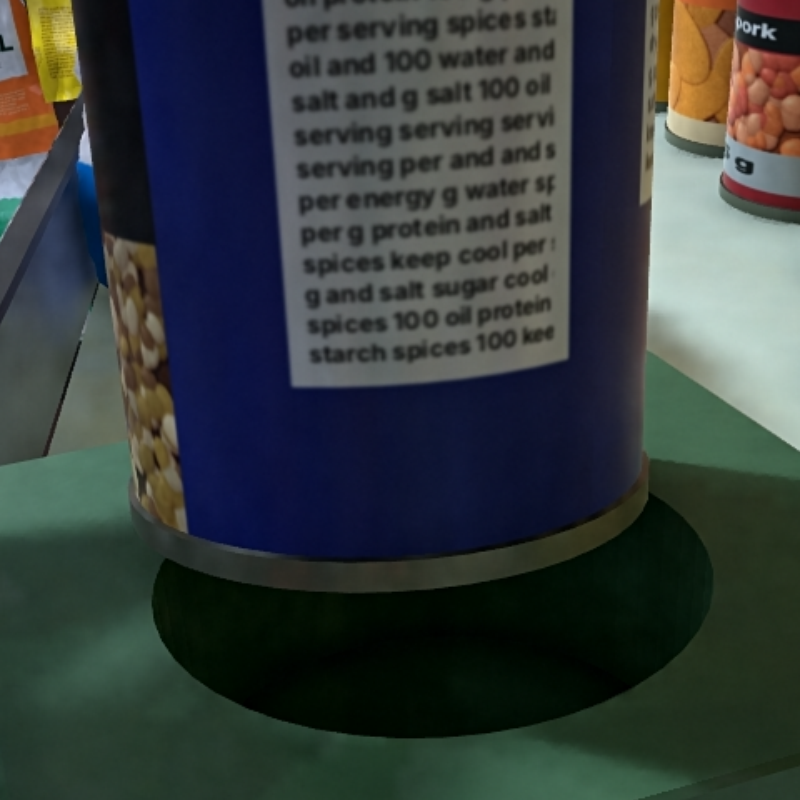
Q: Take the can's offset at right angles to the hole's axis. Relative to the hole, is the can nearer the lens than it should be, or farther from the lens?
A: Farther

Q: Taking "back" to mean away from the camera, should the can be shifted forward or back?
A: forward

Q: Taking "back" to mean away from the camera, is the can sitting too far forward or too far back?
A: too far back

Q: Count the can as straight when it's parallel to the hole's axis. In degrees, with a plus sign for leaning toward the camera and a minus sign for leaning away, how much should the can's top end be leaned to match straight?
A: +8°

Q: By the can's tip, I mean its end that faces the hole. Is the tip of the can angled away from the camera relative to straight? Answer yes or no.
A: no

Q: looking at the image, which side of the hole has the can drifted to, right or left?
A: left

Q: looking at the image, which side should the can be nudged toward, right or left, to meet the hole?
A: right
